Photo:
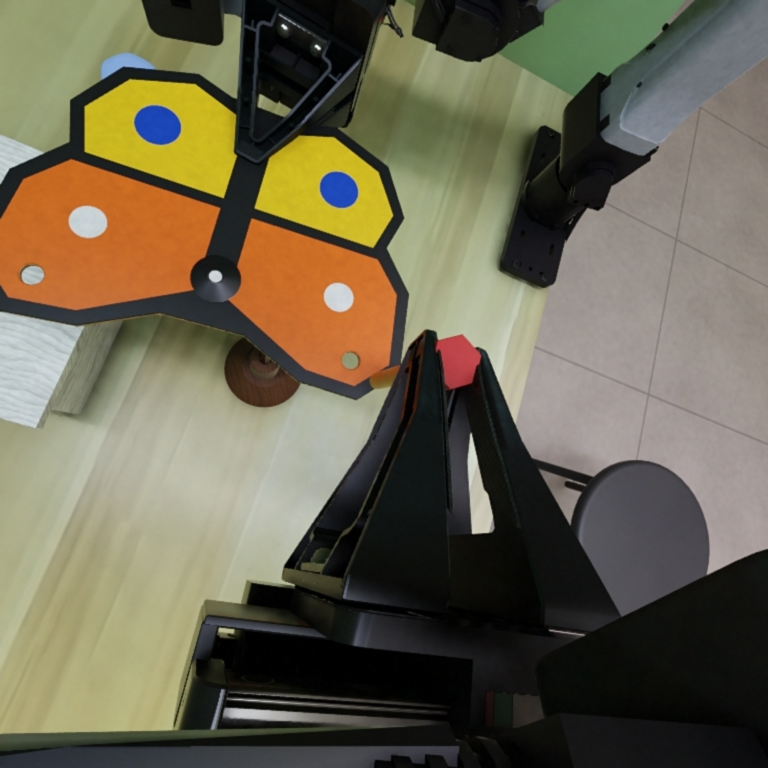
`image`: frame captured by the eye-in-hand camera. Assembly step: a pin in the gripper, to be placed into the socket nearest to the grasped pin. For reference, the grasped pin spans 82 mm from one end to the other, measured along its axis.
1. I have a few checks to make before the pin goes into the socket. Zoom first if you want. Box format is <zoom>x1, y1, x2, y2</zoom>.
<zoom>290, 320, 400, 430</zoom>
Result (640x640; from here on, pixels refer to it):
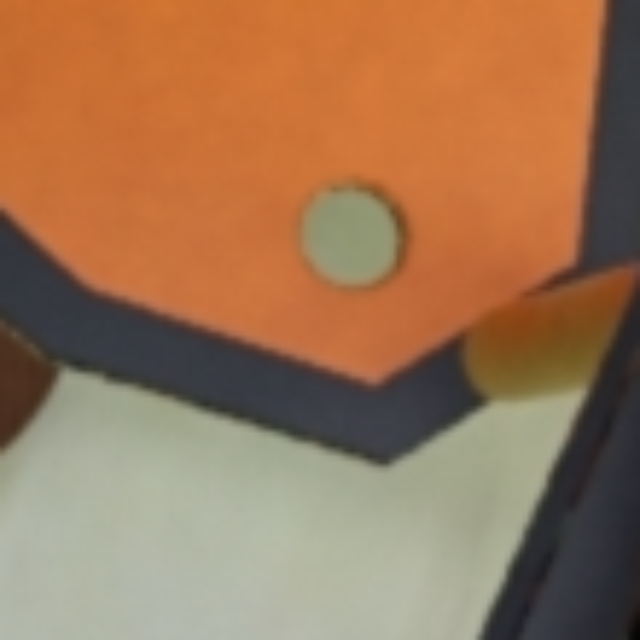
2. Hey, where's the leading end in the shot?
(505, 355)
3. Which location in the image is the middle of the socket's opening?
(352, 234)
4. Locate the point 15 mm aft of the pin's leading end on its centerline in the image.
(562, 341)
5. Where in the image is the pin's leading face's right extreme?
(551, 357)
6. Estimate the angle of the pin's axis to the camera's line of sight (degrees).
17°
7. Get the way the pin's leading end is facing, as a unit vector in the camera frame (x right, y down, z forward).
[-0.30, 0.06, 0.95]
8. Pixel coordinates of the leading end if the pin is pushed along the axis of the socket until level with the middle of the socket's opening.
(429, 398)
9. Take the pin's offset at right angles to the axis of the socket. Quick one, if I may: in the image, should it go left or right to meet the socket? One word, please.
left
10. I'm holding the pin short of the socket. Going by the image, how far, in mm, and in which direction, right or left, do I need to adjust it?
7.2 mm, left
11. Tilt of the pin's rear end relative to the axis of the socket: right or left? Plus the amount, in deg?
right, 3°
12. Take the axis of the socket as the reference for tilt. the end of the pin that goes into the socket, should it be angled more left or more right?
right
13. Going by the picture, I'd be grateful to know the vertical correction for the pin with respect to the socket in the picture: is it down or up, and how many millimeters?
Up, 14.9 mm
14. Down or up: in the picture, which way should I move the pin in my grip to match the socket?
up
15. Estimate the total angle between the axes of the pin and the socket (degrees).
5°
